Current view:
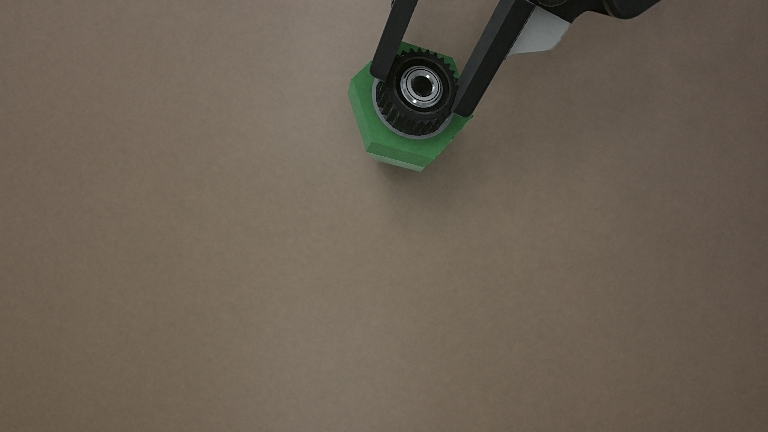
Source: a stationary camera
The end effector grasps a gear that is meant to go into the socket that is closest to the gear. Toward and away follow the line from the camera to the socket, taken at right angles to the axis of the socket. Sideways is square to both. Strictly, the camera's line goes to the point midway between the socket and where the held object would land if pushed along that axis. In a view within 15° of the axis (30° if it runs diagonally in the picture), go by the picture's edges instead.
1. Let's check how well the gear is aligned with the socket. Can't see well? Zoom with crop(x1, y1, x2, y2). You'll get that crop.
crop(300, 30, 480, 210)
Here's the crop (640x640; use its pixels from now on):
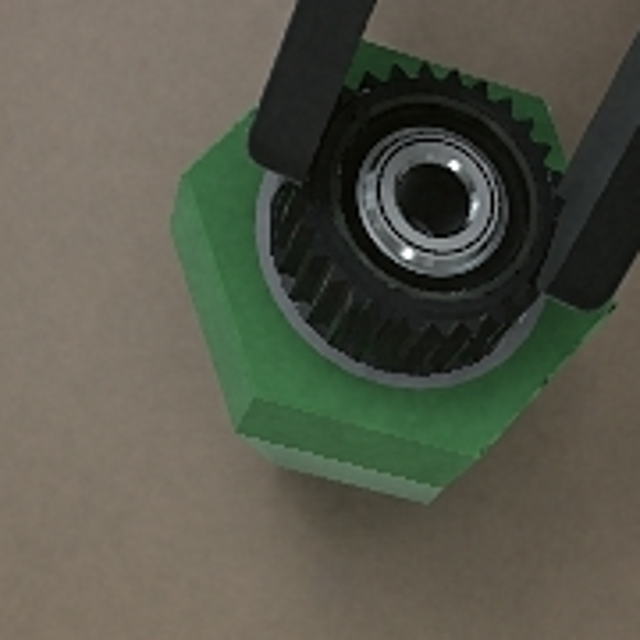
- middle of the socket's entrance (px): (407,239)
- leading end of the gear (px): (401,250)
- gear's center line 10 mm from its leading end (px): (429,206)
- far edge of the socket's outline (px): (474,134)
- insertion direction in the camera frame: [-0.21, 0.13, 0.97]
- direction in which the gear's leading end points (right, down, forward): [-0.21, 0.13, 0.97]
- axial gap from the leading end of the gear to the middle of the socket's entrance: 2 mm
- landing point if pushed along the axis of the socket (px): (395,259)
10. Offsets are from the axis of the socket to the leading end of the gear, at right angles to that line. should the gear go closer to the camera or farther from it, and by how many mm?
farther from the camera, 3 mm
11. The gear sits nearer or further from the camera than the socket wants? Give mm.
Nearer, 3 mm.
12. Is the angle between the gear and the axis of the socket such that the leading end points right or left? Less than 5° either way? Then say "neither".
neither
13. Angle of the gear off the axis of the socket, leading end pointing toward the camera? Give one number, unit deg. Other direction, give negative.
+0.1
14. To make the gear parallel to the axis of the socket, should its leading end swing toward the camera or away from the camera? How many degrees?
away, 0.1°
